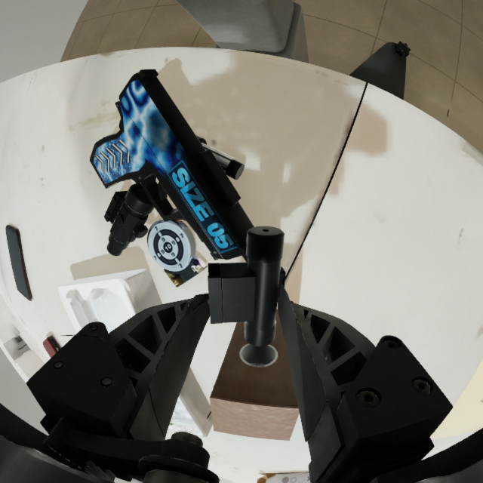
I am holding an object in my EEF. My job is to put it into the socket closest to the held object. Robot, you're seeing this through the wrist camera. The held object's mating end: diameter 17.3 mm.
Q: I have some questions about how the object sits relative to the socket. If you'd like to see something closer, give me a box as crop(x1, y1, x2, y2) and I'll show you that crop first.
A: crop(150, 180, 370, 400)
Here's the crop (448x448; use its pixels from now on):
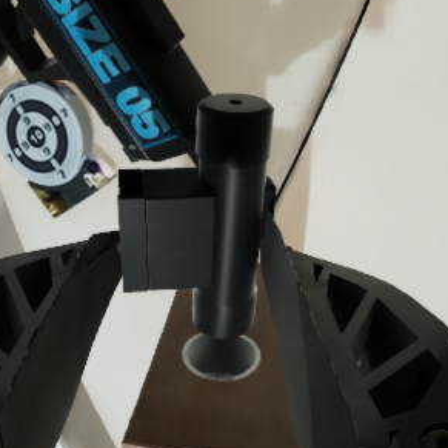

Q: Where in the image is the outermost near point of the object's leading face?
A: (221, 341)

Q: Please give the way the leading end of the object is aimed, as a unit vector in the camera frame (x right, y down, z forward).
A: [-0.01, 0.94, 0.33]

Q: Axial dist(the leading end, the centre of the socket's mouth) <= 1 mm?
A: No

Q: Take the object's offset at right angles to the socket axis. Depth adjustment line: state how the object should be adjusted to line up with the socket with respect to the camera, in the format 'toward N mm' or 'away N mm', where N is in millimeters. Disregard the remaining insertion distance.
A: away 4.3 mm

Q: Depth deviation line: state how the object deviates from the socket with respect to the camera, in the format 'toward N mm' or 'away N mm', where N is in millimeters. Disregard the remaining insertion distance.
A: toward 4.3 mm

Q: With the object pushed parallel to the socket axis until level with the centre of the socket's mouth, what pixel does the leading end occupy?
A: (219, 363)

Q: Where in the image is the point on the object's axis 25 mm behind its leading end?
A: (227, 248)

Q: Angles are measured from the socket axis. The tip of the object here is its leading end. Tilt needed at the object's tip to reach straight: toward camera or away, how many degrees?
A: Toward, 4°

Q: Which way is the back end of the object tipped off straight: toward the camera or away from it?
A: The back end is tipped toward the camera.

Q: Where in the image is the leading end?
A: (222, 320)

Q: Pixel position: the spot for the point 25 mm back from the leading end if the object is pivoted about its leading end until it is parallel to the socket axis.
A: (228, 245)
